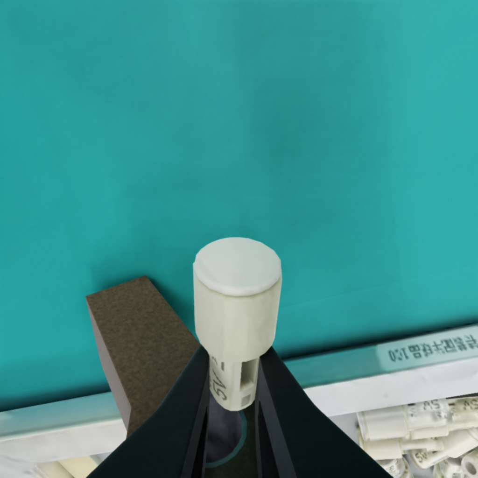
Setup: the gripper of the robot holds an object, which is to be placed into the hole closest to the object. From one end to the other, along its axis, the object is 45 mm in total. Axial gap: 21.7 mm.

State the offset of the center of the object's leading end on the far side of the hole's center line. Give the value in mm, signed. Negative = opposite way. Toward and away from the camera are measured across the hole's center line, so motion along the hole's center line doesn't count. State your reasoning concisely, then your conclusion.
Leading end at [231, 388], hole at [204, 426]
Gap along the axis ≈ 21.7 mm
Pushed straight in, it lands at [230, 432]
Its miss has a component of 6.9 px nearer to the camera
Scale that way ≈ 3.08 px/mm
Offset = 6.9 / 3.08 = 2.2 mm
Answer: -2.2

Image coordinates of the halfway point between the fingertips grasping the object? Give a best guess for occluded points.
[232, 362]

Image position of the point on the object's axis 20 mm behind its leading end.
[234, 338]

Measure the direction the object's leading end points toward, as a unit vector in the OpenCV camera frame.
[-0.04, 0.83, 0.56]

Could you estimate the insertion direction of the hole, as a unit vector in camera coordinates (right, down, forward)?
[-0.03, 0.83, 0.56]

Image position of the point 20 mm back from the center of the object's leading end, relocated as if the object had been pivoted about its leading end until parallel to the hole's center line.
[233, 338]

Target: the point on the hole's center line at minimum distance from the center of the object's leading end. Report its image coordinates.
[204, 382]
